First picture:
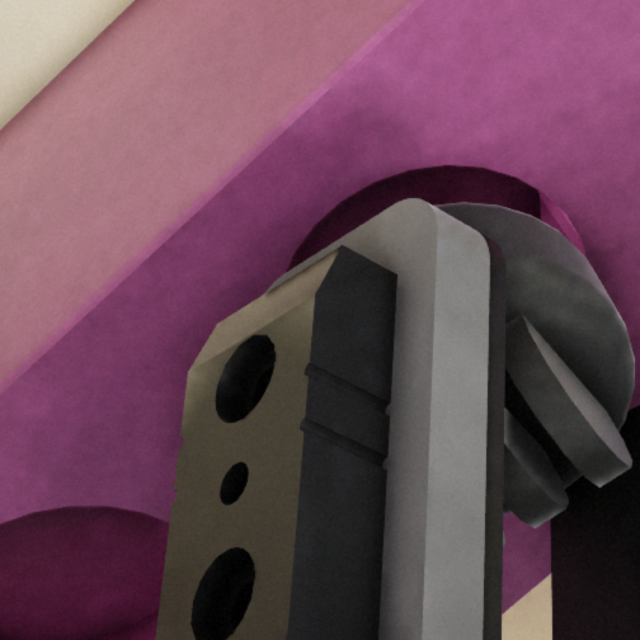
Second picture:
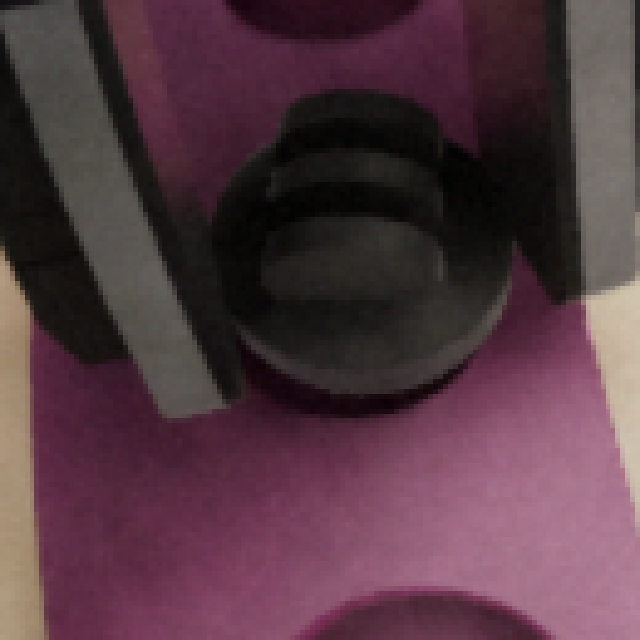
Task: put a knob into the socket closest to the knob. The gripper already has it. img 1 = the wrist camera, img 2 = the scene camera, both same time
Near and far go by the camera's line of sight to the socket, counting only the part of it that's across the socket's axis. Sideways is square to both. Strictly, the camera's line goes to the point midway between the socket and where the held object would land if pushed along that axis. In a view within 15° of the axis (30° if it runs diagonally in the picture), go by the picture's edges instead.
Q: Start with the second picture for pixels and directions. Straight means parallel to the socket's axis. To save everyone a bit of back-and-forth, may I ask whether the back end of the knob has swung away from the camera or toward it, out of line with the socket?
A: Away

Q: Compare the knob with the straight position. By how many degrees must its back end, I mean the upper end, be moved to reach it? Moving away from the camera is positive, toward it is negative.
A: -3°
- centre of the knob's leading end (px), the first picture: (450, 333)
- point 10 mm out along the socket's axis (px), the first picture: (475, 374)
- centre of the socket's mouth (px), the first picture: (437, 307)
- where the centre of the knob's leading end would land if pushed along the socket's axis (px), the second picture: (369, 292)
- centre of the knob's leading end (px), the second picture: (365, 271)
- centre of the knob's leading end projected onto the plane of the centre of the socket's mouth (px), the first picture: (427, 291)
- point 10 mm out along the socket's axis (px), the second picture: (341, 254)
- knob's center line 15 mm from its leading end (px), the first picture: (503, 449)
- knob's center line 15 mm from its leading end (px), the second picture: (354, 199)
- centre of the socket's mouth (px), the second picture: (349, 290)
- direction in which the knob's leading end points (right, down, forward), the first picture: [-0.25, -0.58, 0.78]

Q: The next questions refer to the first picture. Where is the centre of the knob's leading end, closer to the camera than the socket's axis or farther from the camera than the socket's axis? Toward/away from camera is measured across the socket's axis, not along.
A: closer

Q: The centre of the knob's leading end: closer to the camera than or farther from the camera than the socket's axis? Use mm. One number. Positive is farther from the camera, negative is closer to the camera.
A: -2.1
